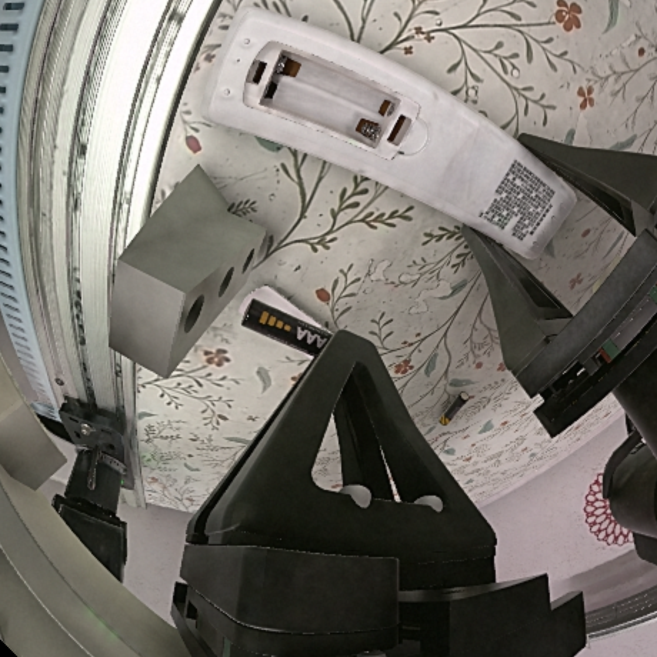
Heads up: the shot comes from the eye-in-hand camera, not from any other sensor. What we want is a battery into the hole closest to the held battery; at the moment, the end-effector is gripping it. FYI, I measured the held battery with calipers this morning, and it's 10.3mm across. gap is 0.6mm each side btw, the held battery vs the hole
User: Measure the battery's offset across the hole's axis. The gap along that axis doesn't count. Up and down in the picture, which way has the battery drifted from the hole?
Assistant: Down
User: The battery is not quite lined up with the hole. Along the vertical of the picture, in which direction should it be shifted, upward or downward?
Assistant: Upward
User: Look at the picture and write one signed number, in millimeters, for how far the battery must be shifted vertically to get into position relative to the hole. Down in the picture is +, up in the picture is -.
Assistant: -6.0 mm
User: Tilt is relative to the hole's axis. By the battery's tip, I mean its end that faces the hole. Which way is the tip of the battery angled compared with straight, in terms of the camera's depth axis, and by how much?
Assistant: Toward the camera, 10.7°
